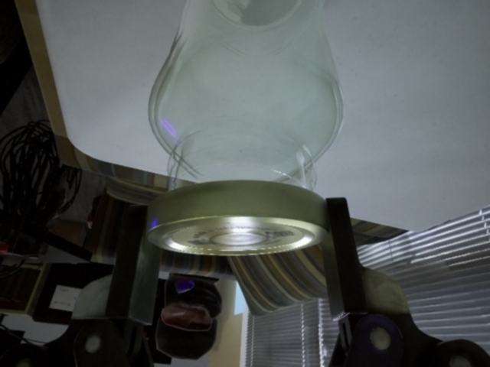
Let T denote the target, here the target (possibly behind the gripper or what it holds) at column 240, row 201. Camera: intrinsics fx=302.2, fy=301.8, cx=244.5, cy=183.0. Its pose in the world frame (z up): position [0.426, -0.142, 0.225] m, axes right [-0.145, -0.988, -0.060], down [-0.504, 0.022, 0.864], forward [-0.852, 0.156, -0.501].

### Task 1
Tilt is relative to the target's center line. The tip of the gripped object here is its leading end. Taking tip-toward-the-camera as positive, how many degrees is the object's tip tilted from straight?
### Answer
7 degrees
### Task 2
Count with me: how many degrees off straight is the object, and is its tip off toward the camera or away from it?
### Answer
7 degrees, toward the camera.
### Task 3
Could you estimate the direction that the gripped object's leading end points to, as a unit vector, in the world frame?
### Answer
[0.14, 0.06, -0.99]
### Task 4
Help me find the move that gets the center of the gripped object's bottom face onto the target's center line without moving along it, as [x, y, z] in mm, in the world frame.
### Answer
[-2.6, 0.1, 0.0]
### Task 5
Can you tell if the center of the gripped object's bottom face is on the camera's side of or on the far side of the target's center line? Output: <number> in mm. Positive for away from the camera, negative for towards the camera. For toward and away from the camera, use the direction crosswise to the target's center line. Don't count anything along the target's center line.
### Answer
-2.6
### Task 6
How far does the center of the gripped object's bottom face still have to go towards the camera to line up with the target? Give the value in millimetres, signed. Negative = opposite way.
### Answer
-2.6
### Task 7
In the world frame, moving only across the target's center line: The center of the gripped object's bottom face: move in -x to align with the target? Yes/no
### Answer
yes
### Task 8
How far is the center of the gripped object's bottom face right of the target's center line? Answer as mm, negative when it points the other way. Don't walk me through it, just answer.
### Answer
-0.4
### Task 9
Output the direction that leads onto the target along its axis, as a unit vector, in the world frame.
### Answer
[0.00, 0.00, -1.00]
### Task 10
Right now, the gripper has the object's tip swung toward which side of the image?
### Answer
Left
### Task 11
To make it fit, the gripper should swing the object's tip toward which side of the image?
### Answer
Right
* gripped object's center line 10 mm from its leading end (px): (238, 239)
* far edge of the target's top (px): (238, 228)
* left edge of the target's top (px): (167, 196)
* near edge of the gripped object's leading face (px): (241, 178)
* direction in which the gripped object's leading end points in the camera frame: [-0.02, -0.92, 0.38]
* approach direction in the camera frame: [0.06, -0.86, 0.50]
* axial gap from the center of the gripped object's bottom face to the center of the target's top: 6.2 mm
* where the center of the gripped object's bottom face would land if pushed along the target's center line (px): (239, 198)
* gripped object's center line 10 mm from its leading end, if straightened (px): (236, 238)
